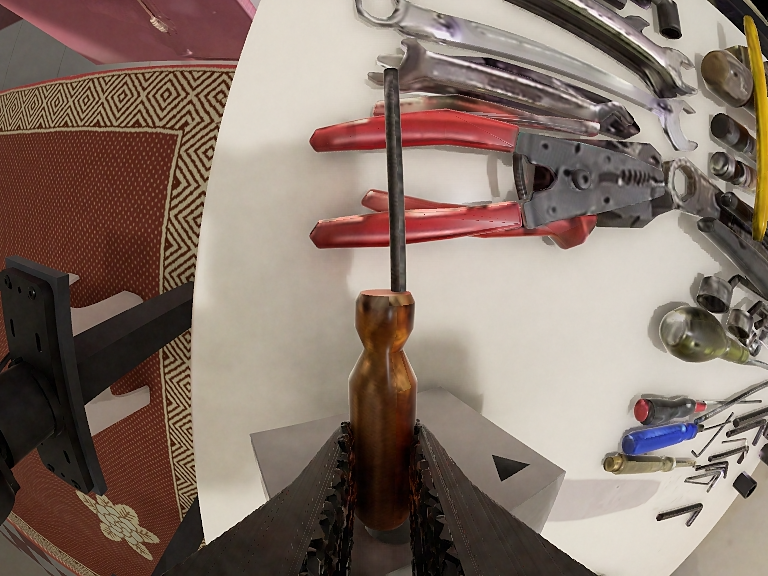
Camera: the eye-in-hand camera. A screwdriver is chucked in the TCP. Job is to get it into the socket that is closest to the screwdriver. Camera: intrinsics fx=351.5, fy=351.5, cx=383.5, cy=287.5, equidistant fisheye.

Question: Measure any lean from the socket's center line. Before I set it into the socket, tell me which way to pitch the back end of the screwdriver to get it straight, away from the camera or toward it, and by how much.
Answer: Toward the camera by 6°

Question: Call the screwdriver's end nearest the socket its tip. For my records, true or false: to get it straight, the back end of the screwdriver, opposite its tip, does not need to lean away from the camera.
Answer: True

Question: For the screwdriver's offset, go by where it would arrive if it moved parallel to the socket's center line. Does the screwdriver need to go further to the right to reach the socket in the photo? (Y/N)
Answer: Y

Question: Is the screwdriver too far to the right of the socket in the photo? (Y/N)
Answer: N

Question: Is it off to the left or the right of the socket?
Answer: left
